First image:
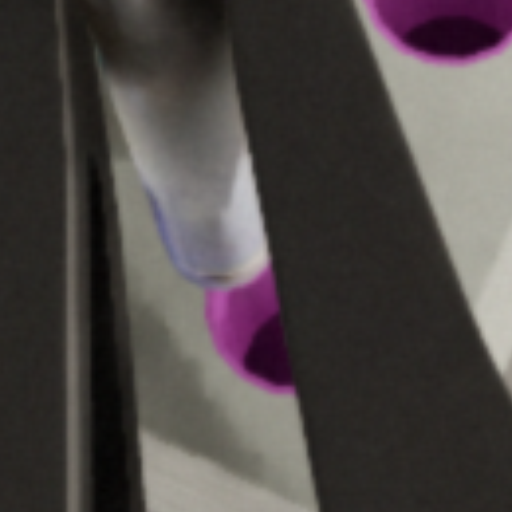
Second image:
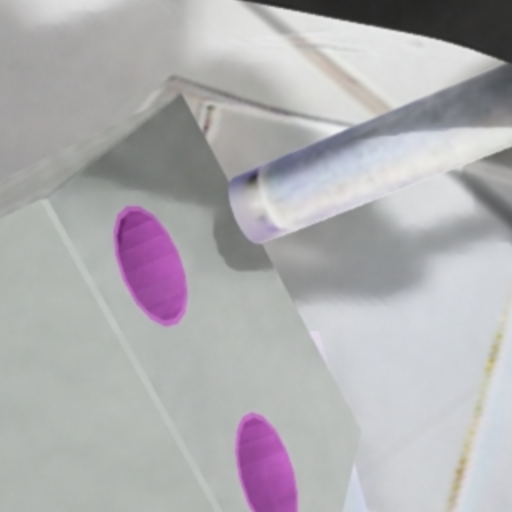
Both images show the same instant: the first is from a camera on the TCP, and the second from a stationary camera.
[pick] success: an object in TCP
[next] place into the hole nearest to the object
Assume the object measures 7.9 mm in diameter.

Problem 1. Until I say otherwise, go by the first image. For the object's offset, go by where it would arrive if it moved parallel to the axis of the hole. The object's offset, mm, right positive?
-4.7 mm
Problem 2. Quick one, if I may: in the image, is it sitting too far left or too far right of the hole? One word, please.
left
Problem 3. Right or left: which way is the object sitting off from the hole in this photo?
left
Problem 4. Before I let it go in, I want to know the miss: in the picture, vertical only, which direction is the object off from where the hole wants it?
Up
